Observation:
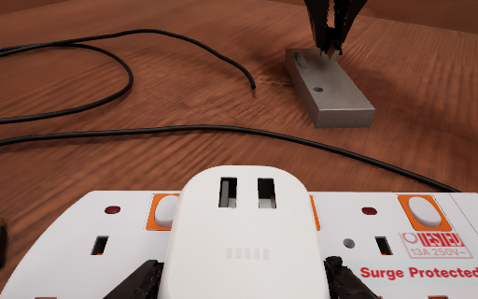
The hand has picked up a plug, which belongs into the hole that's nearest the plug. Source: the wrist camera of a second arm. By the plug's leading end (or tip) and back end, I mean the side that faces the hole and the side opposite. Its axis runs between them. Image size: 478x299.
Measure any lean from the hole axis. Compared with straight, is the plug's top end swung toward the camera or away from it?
The top end is swung toward the camera.
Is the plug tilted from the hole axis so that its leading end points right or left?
left
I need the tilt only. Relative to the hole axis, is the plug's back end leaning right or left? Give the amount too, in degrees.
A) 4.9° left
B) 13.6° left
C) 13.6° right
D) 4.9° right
C
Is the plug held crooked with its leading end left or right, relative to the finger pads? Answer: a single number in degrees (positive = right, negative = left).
-21.8
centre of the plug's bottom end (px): (325, 47)
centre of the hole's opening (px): (300, 59)
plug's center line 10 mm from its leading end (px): (330, 38)
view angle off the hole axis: 69.2°
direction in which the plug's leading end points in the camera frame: [-0.20, 0.58, 0.79]
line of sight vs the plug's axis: 59.2°
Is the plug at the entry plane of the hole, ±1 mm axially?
no
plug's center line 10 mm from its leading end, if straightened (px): (328, 36)
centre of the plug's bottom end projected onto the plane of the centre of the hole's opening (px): (323, 62)
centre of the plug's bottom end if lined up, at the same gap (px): (302, 45)
